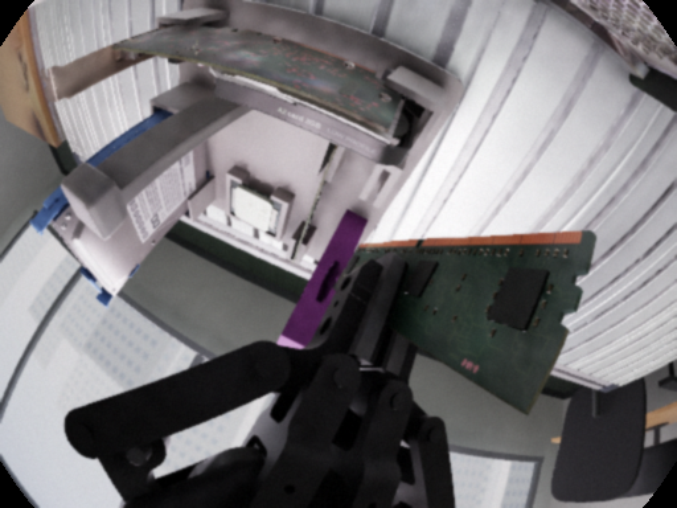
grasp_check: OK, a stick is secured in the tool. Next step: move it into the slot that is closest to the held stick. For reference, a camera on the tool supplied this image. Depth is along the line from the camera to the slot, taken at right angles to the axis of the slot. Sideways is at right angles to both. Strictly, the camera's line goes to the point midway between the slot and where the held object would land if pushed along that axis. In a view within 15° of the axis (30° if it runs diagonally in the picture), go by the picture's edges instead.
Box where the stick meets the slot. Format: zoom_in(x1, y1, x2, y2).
zoom_in(200, 70, 520, 390)
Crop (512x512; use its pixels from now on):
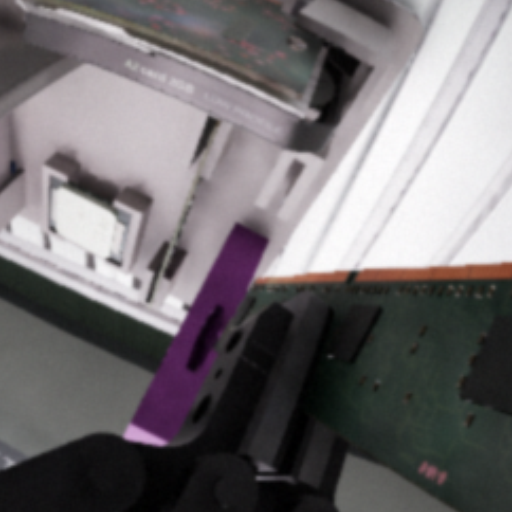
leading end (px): x=235, y=314
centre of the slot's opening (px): x=207, y=336
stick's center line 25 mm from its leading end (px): x=255, y=318
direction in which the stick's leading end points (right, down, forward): [-0.22, -0.01, 0.98]
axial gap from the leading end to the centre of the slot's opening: 27 mm
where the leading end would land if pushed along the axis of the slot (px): x=213, y=345
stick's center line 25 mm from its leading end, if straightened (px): x=262, y=276
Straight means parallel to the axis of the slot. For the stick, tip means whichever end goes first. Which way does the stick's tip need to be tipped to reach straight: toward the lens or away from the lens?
Toward the lens, by 31°.
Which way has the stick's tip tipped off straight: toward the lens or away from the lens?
Away from the lens, by 31°.
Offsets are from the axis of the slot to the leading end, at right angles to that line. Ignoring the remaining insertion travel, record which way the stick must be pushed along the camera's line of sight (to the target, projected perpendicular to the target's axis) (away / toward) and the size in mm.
Away, 2 mm
